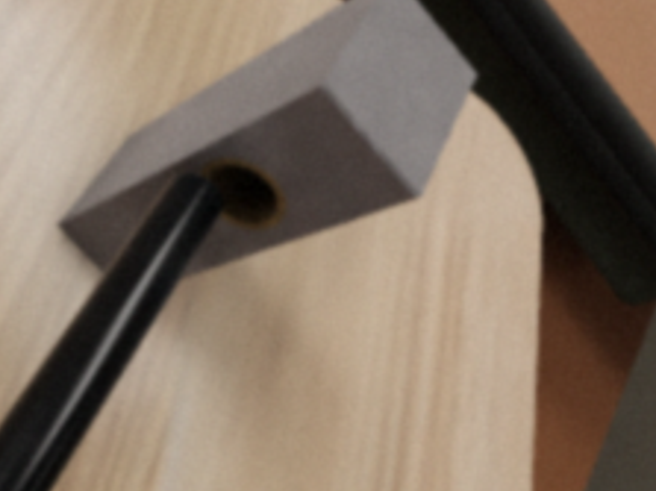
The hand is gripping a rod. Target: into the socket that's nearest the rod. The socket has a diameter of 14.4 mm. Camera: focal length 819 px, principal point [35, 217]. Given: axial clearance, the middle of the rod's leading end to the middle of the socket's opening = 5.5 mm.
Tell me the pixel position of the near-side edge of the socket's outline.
[256, 172]
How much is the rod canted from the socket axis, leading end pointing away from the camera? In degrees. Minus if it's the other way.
3
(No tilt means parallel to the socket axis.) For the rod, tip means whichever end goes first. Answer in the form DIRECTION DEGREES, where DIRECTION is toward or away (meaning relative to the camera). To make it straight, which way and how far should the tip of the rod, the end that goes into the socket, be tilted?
toward 3
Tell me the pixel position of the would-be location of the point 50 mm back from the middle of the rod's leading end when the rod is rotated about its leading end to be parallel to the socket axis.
[56, 397]
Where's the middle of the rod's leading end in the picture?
[196, 193]
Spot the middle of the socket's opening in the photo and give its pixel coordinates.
[241, 194]
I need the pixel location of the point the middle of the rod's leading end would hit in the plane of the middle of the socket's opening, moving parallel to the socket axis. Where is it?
[209, 175]
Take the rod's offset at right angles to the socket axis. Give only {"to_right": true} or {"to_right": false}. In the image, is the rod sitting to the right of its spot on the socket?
{"to_right": false}
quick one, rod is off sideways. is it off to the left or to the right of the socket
to the left
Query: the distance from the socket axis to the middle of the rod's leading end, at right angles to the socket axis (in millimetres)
6.9 mm
